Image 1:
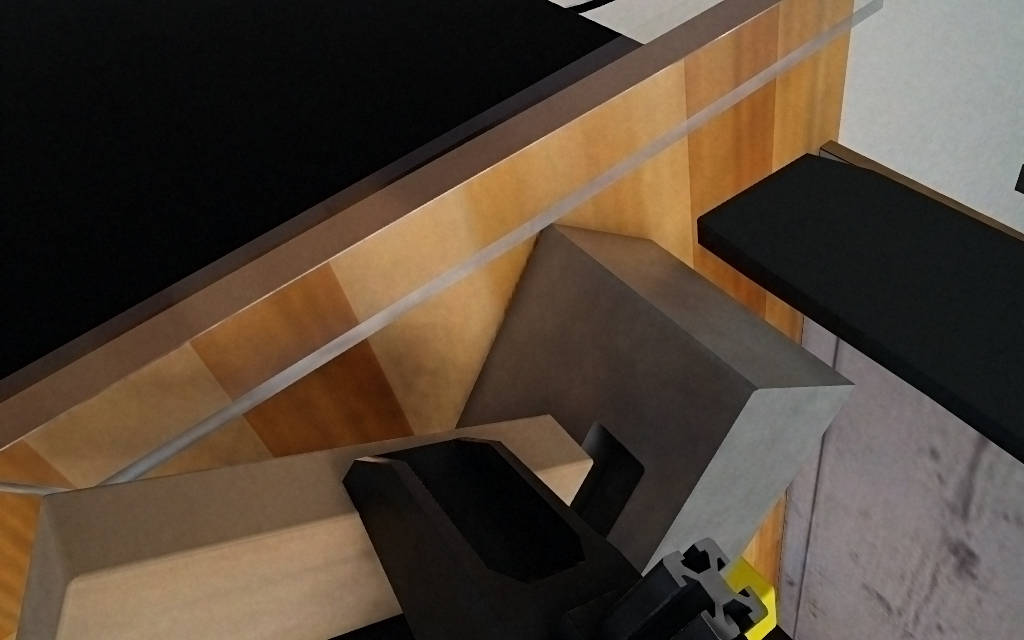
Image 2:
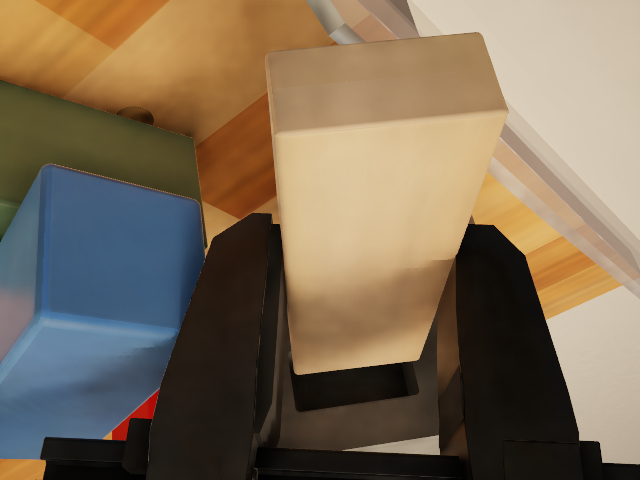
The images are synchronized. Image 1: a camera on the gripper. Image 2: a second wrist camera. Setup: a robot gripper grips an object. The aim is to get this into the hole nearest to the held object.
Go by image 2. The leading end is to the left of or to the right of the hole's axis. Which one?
left
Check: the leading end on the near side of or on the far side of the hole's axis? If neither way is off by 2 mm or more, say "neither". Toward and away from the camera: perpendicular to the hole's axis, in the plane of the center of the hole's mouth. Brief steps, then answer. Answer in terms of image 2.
Image 2: leading end at [352, 339], hole at [352, 372]
Image 1: leading end at [543, 491], hole at [588, 499]
Let g be the gap along the axis, d the offset away from image 2's camera, and s the offset to the right in image 2
s ≈ -1.0 mm
In image 2 it looks 7.5 mm out along the axis: 0.39 g + 0.92 d + 0.01 s = 7.5
In image 1 it looks 8.7 mm out along the axis: 0.69 g + 0.29 d - 0.67 s = 8.7
Solving: g = 10.0 mm, d = 3.9 mm
Answer: far side
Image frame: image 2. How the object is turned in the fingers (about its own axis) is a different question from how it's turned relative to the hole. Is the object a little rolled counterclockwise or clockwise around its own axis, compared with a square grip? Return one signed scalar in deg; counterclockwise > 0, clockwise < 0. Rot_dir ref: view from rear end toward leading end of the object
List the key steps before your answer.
Across its leading end, its midline runs from [290, 346] to [414, 332]
Square in the fingers, that would run from [290, 336] to [415, 342]
So it's rolled about 10° counterclockwise
Answer: 10
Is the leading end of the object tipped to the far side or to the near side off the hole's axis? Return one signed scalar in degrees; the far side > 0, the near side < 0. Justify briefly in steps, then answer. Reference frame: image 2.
If it were straight, the object would be seen about 26° from end-on
It's seen about 23° from end-on
Its rear end leans 26 - 23 = 3° to the near side, so its leading end points to the far side
Answer: 3
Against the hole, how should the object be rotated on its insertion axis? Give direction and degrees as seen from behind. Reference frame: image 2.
Anticlockwise 2°
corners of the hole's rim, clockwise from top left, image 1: [595, 418], [646, 468], [582, 580], [538, 526]
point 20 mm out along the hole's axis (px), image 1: [517, 511]
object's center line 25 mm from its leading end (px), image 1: [444, 511]
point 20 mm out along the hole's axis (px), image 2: [357, 336]
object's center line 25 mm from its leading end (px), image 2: [357, 290]
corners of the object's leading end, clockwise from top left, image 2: [287, 318], [408, 304], [420, 361], [294, 376]
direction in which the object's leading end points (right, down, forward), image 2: [0.00, 0.52, 0.86]
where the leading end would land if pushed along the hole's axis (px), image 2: [350, 357]
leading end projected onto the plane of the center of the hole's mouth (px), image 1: [577, 485]
